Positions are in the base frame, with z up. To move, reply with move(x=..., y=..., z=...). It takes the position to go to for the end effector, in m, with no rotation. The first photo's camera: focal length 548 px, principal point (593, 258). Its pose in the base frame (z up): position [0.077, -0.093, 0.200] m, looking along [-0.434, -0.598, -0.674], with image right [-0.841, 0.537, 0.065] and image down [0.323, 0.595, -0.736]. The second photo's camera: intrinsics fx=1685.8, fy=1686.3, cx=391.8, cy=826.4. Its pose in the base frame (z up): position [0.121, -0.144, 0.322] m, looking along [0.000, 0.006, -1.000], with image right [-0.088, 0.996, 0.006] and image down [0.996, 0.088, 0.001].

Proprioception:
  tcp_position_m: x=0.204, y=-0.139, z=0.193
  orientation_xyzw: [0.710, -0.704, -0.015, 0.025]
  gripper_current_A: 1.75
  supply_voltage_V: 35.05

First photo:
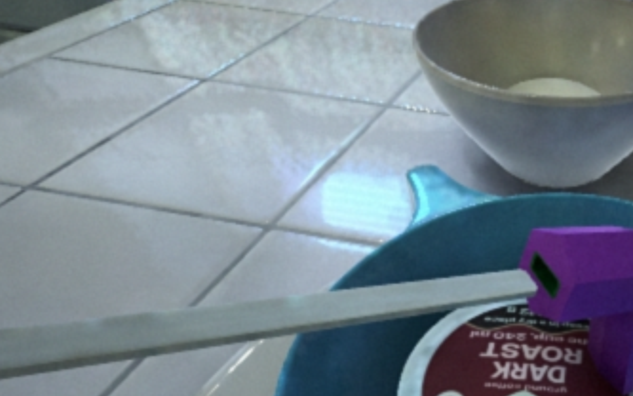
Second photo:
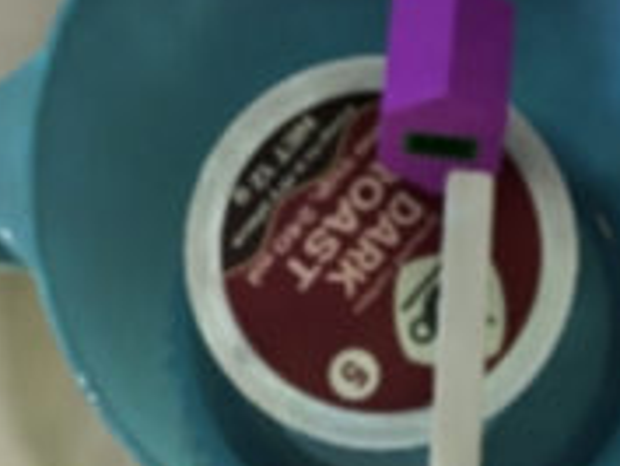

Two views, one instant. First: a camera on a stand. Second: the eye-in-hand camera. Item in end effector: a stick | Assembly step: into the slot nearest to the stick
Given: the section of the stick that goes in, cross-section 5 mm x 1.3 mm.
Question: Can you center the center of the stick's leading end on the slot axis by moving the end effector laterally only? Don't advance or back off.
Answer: move(x=0.205, y=-0.142, z=0.191)
